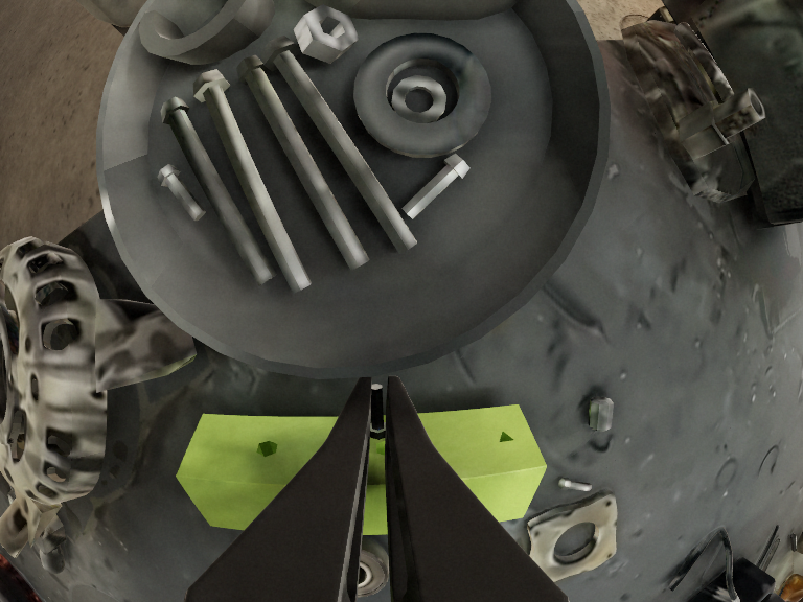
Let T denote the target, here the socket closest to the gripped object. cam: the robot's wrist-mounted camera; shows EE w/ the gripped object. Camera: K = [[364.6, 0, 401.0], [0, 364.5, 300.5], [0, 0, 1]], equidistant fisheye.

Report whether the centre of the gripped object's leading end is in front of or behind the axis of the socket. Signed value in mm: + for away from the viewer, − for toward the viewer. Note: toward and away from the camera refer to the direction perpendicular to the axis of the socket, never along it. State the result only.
-2.4

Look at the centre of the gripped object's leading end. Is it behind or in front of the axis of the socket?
In front

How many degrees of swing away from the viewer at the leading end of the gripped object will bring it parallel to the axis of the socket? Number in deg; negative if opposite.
13

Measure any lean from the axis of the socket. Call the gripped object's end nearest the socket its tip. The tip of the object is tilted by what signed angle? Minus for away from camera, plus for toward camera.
+13°

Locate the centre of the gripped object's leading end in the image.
[378, 434]

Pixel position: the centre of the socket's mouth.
[386, 448]

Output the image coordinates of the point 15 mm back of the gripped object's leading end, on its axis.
[376, 391]

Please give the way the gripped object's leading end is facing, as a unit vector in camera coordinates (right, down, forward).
[0.02, 0.97, 0.24]

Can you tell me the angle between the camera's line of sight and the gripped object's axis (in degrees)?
55°

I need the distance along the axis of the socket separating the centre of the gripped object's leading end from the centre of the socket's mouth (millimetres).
9.5 mm

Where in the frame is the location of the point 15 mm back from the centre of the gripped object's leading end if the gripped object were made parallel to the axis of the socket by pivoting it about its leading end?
[376, 398]

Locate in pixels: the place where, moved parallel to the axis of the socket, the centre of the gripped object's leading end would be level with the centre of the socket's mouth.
[379, 454]

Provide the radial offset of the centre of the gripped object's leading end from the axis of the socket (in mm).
3.4 mm
